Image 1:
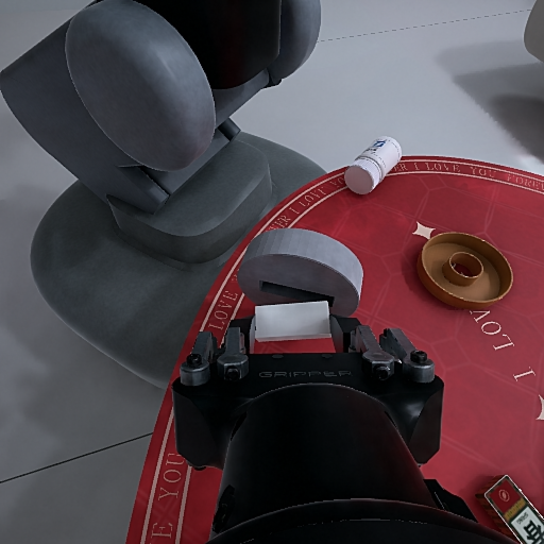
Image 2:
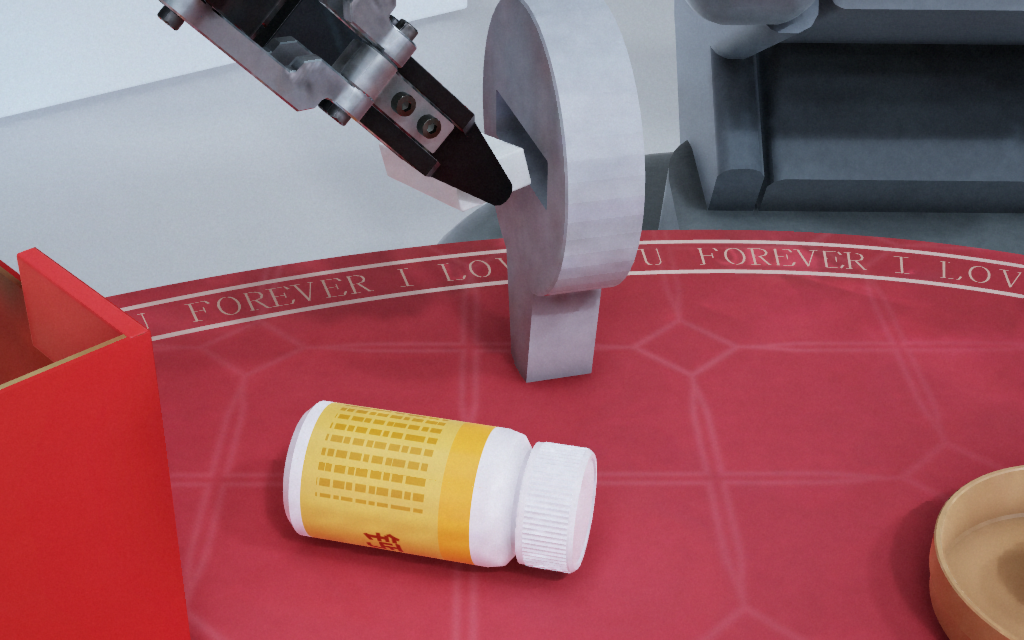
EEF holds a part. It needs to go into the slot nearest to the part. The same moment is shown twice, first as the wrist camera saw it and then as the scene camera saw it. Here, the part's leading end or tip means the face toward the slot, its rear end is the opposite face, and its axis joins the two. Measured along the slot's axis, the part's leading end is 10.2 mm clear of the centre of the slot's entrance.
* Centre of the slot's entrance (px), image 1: (295, 293)
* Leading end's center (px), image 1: (291, 305)
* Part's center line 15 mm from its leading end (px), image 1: (292, 327)
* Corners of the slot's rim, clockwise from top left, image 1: (259, 279), (335, 297), (332, 307), (259, 290)
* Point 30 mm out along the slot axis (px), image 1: (286, 331)
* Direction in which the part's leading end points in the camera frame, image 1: [-0.01, -0.91, 0.42]
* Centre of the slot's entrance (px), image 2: (520, 147)
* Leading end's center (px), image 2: (485, 149)
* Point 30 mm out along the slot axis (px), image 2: (419, 158)
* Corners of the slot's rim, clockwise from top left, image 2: (496, 88), (548, 162), (546, 211), (496, 134)
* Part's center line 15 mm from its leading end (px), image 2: (441, 167)
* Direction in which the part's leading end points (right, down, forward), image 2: [0.85, -0.39, 0.36]
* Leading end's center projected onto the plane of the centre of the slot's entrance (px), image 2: (519, 145)
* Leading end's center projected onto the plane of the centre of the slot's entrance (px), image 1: (294, 293)
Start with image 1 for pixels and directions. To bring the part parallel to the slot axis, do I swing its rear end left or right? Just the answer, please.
Left
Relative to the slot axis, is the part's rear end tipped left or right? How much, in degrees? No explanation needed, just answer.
16° right
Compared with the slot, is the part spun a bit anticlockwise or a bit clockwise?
anticlockwise
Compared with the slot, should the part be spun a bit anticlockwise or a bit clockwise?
clockwise
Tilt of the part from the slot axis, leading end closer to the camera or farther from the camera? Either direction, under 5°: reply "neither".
Closer
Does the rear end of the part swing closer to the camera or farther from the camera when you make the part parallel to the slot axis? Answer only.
Closer
